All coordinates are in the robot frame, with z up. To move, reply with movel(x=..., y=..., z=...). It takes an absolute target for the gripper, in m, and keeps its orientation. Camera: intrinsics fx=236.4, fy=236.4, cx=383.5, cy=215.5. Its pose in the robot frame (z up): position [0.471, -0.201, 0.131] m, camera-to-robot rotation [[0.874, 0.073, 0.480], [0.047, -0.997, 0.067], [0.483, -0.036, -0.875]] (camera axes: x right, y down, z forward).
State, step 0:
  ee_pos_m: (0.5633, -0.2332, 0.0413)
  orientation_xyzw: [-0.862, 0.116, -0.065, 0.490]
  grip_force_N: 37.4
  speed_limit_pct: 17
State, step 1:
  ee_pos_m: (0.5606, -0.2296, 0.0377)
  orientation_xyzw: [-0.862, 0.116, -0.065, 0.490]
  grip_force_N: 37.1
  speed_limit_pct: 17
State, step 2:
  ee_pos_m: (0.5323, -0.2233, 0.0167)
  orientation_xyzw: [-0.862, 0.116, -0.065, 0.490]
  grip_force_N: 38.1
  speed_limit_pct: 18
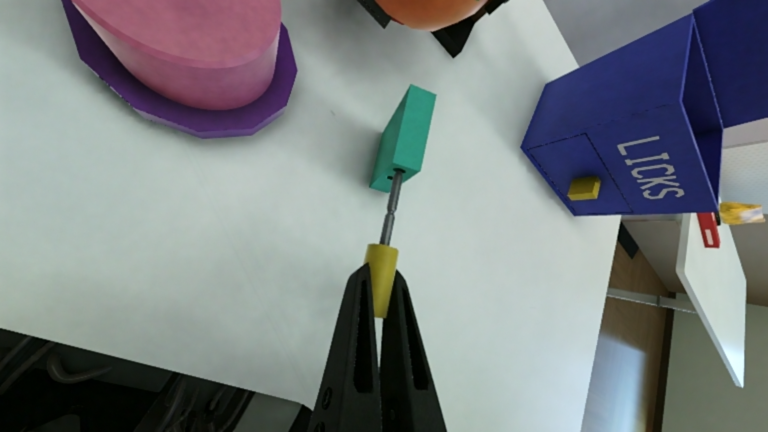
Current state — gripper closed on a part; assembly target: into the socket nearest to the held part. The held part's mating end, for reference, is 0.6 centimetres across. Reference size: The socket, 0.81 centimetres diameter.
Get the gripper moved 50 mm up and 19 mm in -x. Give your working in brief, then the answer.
Now at (0.5323, -0.2233, 0.0167)
Move by (-0.0190, 0.0000, 0.0500)
x: 0.5323 - 0.0190 = 0.5133
y: -0.2233 + 0.0000 = -0.2233
z: 0.0167 + 0.0500 = 0.0667
Answer: movel(x=0.5133, y=-0.2233, z=0.0667)

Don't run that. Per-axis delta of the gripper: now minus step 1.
(-0.0283, 0.0063, -0.0210)

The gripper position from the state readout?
(0.5323, -0.2233, 0.0167)
